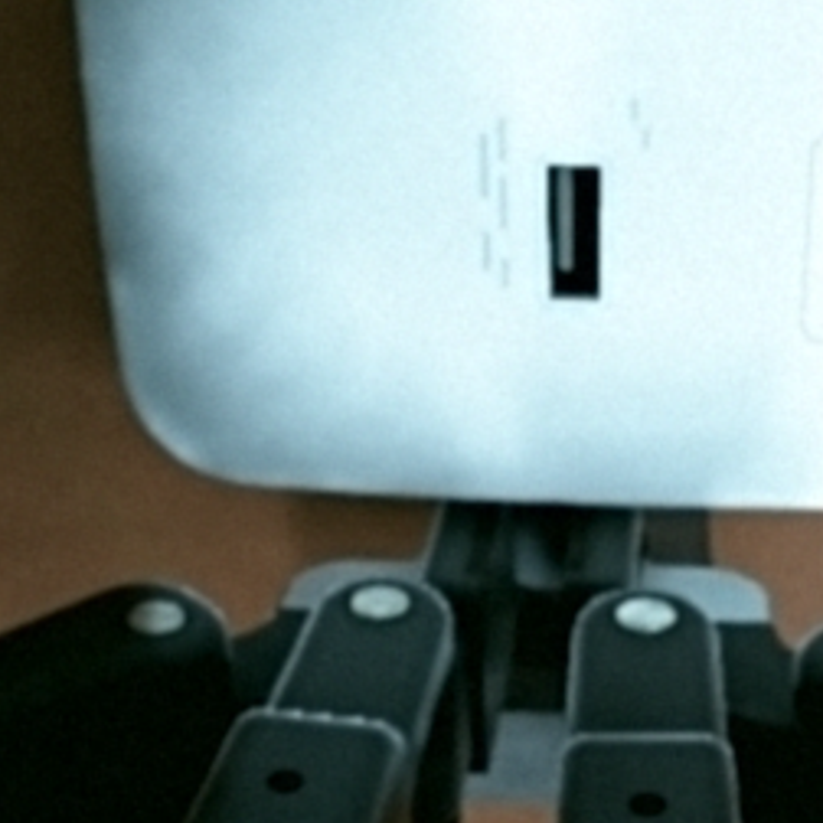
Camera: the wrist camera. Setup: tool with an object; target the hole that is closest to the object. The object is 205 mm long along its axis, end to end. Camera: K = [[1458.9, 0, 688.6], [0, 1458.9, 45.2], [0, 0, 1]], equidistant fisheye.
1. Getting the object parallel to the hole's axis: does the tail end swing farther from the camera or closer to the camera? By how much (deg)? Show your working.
If it were straight, the object would be seen about 49° from end-on
It's seen about 53° from end-on
Its tail end leans 53 - 49 = 4° farther from the camera, so its leading end points closer to the camera
So: 4° closer
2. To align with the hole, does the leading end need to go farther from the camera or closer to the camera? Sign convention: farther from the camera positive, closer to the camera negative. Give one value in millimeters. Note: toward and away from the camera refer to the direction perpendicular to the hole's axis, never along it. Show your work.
Leading end at (550, 569), hole at (555, 633)
Gap along the axis ≈ 9.9 mm
Pushed straight in, it lands at (553, 632)
Its miss has a component of 0.9 px farther from the camera
Scale that way ≈ 5.81 px/mm
Offset = 0.9 / 5.81 = 0.2 mm
So: -0.2
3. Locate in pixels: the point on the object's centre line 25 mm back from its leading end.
(546, 377)
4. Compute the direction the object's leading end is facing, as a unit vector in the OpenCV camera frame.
[-0.03, 0.96, 0.28]
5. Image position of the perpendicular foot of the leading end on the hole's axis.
(552, 569)
